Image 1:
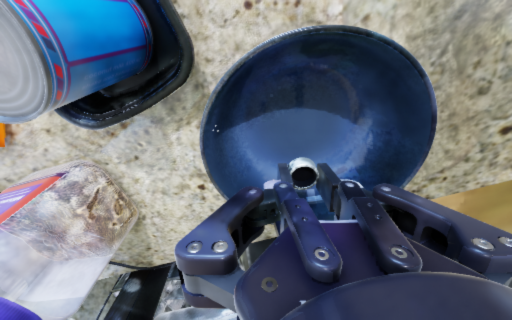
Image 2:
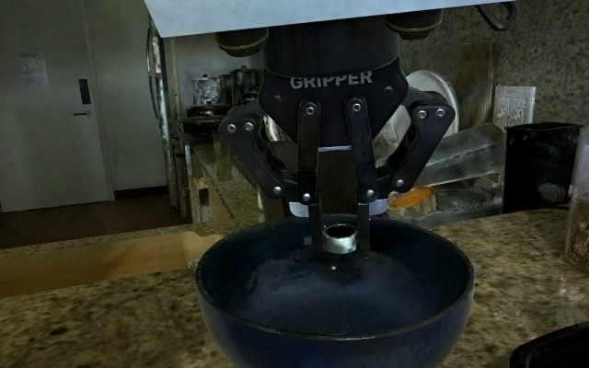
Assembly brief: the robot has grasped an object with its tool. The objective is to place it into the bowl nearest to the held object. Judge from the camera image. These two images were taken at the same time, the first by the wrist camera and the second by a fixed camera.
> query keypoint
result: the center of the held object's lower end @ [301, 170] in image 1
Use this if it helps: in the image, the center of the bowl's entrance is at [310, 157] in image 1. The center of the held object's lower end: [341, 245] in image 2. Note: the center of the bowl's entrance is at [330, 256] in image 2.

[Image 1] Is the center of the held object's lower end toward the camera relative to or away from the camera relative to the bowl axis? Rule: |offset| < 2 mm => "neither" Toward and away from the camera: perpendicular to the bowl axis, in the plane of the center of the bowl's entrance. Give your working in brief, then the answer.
Image 1: leading end at [301, 170], bowl at [310, 157]
Image 2: leading end at [341, 245], bowl at [330, 256]
Let g be the gap along the axis, d the offset away from image 1's camera, and s the offset to the right in image 1
s ≈ -9.5 mm
In image 1 it looks 7.7 mm out along the axis: 0.58 g + 0.82 d + 0.04 s = 7.7
In image 2 it looks 7.2 mm out along the axis: 0.91 g + 0.4 d - 0.11 s = 7.2
Solving: g = 3.5 mm, d = 7.4 mm
So: away
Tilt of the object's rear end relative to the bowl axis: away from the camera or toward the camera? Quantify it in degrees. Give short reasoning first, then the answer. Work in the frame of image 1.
Leading end at [301, 170]
10 mm back along its center line: [303, 176]
If it were straight, that would be at [302, 177]
The difference has a component of 0.8 px toward the camera
At about 1.01 px/mm, that's 0.8 / 1.01 = 0.8 mm
Its rear end leans asin(0.8 / 10) = 5° that way, so its leading end points away from the camera
So: toward, 5°
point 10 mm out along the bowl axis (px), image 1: [312, 164]
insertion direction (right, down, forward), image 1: [0.05, -0.56, 0.82]
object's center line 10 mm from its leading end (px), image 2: [340, 232]
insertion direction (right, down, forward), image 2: [0.04, 0.97, 0.25]
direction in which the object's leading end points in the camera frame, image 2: [0.09, 0.94, 0.34]
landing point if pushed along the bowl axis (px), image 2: [341, 250]
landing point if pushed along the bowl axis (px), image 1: [300, 167]
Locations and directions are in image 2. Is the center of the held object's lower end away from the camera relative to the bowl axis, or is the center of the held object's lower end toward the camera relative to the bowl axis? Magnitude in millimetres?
away, 9.9 mm
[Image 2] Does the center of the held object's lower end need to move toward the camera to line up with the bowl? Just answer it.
yes
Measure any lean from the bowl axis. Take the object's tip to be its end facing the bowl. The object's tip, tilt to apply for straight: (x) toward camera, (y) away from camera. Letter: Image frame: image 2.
x
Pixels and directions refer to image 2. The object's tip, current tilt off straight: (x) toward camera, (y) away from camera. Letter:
y
